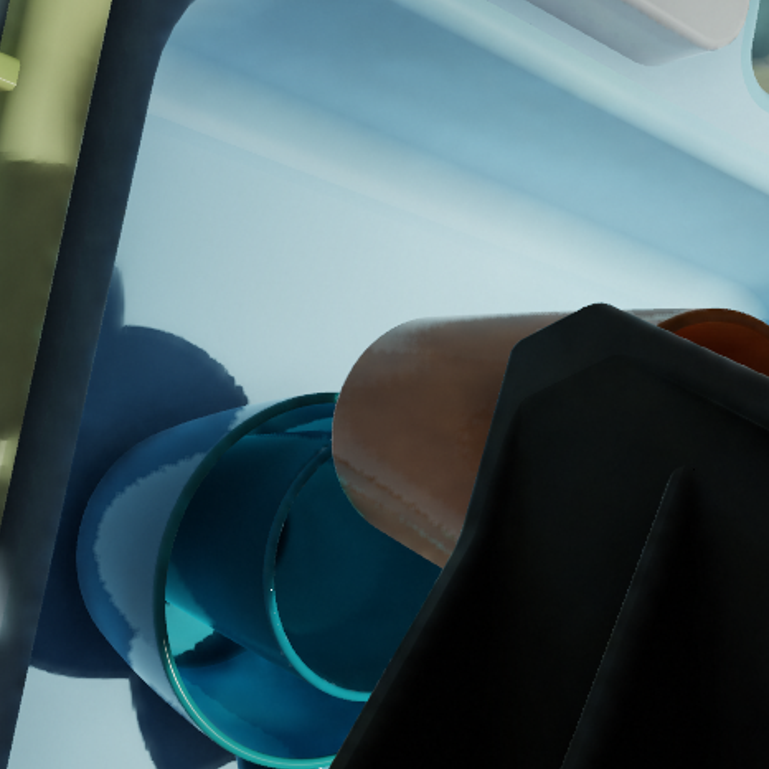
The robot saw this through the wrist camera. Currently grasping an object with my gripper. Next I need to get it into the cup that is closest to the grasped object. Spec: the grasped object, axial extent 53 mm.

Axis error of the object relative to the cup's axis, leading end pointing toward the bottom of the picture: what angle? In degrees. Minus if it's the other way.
-5
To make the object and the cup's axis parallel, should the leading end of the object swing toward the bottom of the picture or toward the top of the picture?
down
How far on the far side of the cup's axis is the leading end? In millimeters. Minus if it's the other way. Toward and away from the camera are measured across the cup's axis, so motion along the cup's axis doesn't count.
-10
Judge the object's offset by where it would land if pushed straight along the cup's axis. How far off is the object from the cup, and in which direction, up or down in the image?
20 mm up
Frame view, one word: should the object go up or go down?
down
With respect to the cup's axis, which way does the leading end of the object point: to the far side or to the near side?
far side
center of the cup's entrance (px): (387, 564)
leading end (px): (425, 427)
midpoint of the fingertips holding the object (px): (677, 423)
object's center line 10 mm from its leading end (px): (469, 438)
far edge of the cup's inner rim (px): (484, 576)
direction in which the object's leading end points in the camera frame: [-0.66, -0.16, 0.74]
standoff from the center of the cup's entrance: 16 mm
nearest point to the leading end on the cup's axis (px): (455, 579)
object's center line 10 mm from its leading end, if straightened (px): (472, 432)
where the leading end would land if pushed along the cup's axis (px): (356, 420)
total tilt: 5 degrees
